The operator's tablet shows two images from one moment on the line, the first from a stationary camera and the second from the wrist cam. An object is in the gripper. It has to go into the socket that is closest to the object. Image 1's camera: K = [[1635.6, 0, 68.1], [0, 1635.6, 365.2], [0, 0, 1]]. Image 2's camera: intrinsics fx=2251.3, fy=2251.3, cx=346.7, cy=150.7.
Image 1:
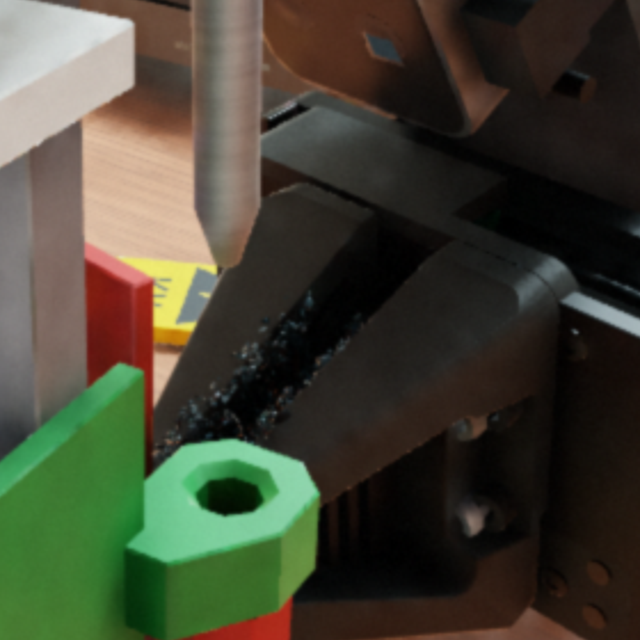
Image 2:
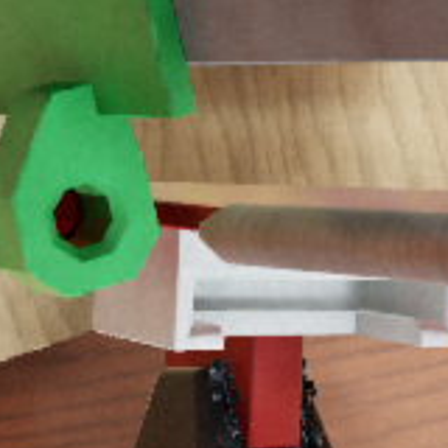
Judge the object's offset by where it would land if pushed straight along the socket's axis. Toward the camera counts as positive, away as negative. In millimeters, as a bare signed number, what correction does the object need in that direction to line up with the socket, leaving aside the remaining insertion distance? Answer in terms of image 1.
1

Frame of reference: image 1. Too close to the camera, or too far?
Too far.

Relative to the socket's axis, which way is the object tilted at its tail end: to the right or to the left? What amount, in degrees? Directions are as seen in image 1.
Left, 2°

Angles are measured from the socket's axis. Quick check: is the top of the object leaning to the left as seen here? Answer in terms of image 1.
Yes.
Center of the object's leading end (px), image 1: (226, 263)
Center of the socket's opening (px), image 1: (229, 487)
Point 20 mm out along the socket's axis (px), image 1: (235, 314)
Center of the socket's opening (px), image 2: (87, 216)
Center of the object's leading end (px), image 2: (207, 231)
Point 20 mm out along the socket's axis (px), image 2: (171, 226)
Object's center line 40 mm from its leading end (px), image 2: (435, 247)
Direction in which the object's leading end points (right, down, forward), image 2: [-0.53, 0.00, 0.85]
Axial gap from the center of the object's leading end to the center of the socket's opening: 25 mm
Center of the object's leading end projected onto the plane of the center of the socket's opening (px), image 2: (101, 218)
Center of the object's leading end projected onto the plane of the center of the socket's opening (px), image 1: (220, 480)
